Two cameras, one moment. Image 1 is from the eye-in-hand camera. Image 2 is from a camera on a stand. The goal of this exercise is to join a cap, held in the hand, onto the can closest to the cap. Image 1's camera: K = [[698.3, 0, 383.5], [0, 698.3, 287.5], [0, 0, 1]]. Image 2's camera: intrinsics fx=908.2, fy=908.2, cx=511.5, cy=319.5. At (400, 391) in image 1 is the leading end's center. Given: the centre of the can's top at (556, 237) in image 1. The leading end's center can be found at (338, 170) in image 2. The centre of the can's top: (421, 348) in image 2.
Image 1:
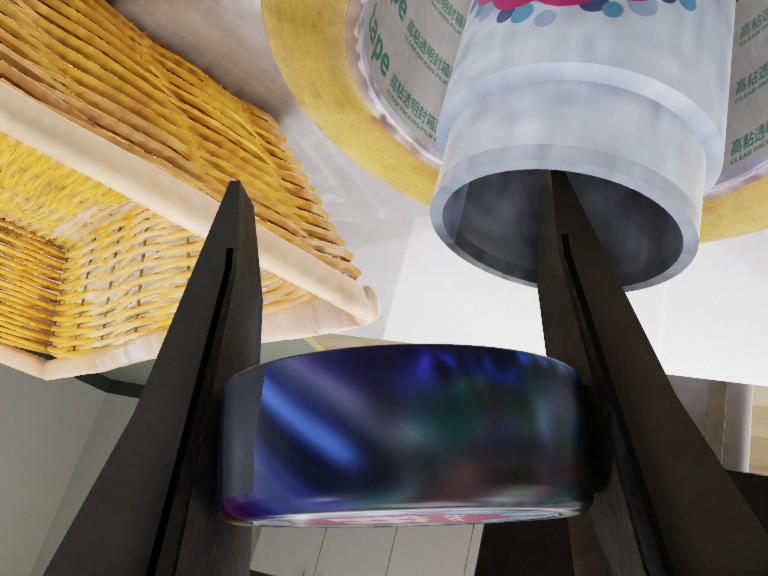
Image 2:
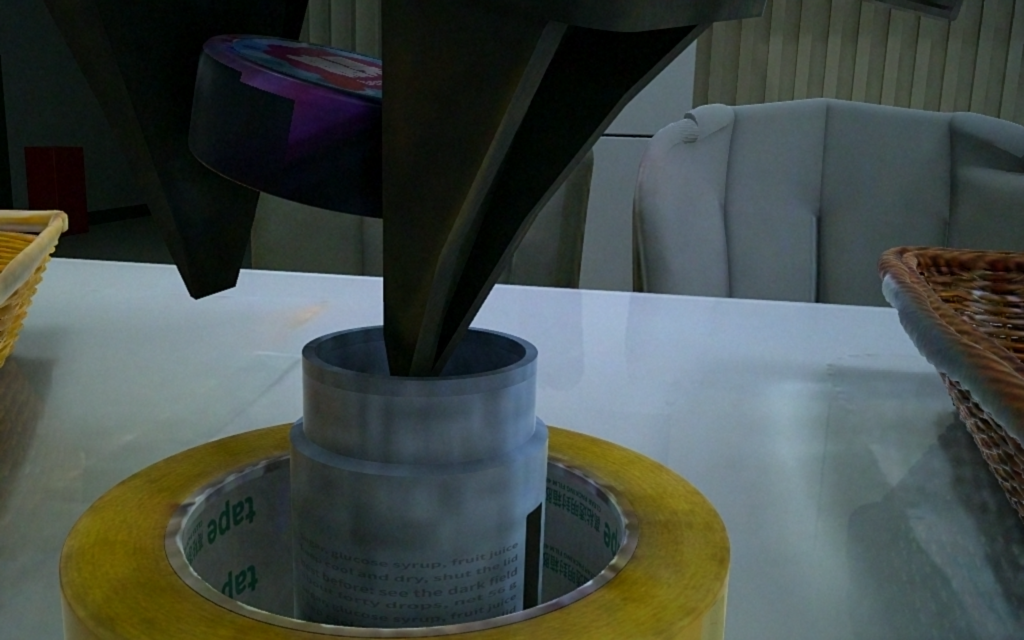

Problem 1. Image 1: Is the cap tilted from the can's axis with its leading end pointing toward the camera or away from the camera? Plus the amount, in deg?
2.5 degrees toward
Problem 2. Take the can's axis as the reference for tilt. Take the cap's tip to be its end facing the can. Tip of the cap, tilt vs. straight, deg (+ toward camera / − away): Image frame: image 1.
2.5°
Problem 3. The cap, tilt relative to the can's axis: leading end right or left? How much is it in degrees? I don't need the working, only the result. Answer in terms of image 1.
15.8 degrees left
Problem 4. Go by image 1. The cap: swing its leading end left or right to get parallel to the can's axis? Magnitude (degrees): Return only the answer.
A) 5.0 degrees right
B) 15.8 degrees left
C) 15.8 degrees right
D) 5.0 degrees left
C
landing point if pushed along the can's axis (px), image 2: (339, 335)
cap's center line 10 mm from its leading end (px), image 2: (348, 113)
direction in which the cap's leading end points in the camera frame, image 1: [-0.03, -0.93, 0.36]
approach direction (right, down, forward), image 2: [-0.03, 0.98, 0.21]
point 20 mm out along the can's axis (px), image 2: (422, 231)
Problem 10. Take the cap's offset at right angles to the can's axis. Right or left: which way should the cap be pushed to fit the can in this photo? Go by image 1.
It should be pushed to the right.
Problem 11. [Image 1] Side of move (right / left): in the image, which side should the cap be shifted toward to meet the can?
Right
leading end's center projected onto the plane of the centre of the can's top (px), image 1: (445, 215)
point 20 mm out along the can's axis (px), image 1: (534, 358)
